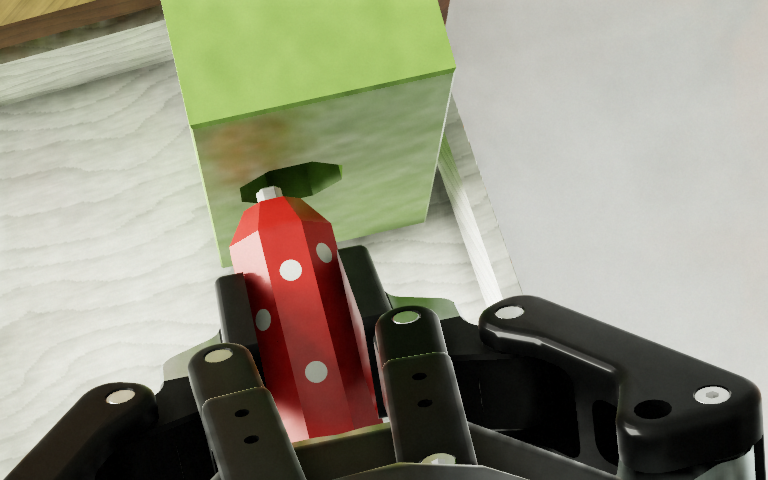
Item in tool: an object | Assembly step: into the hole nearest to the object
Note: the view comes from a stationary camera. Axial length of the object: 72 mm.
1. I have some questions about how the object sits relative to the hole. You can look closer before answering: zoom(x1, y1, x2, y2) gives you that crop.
zoom(80, 40, 520, 480)
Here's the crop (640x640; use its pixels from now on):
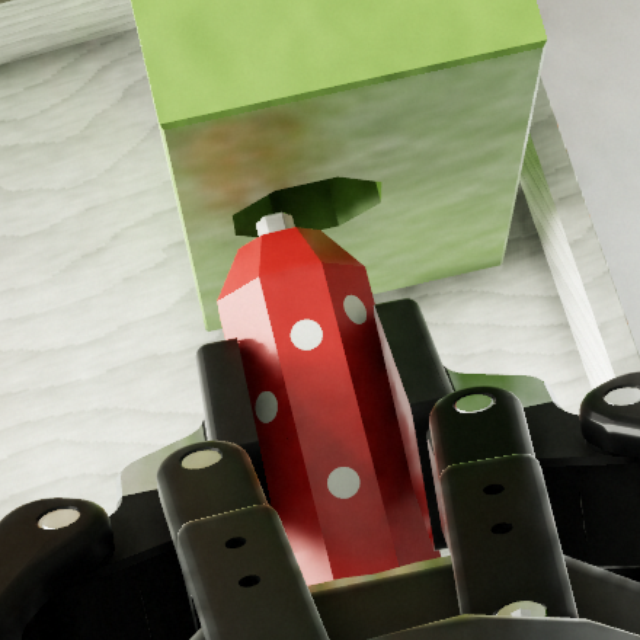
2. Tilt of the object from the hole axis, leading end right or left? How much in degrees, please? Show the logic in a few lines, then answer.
Leading end at (273, 219)
50 mm back along its center line: (354, 541)
If it were straight, that would be at (351, 543)
The difference has a component of 3.0 px right
At about 7.06 px/mm, that's 3.0 / 7.06 = 0.4 mm
Its tail end leans asin(0.4 / 50) = 0° that way
Answer: 0°
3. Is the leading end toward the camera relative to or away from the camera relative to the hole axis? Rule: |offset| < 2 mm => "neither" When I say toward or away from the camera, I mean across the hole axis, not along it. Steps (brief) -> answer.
Leading end at (273, 219), hole at (307, 208)
Gap along the axis ≈ 1.4 mm
Pushed straight in, it lands at (271, 210)
Its miss has a component of 7.4 px toward the camera
Scale that way ≈ 2.16 px/mm
Offset = 7.4 / 2.16 = 3.4 mm
Answer: toward
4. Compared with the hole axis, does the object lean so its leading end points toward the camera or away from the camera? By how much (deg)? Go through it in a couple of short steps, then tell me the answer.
If it were straight, the object would be seen about 71° from end-on
It's seen about 70° from end-on
Its tail end leans 71 - 70 = 1° toward the camera, so its leading end points away from the camera
Answer: 1° away
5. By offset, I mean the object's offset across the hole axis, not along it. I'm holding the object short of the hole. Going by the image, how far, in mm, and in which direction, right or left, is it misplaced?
5.3 mm, left
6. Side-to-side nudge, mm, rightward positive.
5.3 mm
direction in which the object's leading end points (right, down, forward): [-0.25, -0.92, 0.30]
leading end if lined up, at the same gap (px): (310, 217)
